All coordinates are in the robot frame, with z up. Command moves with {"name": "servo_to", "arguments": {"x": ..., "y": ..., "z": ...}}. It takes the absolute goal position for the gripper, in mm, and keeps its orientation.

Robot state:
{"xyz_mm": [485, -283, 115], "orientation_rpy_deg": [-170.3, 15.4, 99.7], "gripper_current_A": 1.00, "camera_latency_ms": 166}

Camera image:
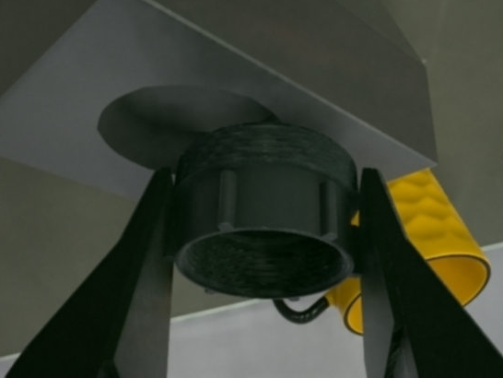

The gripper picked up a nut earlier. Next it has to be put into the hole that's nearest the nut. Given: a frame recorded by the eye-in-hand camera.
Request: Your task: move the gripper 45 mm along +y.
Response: {"name": "servo_to", "arguments": {"x": 485, "y": -238, "z": 115}}
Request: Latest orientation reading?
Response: [-170.3, 15.4, 99.7]
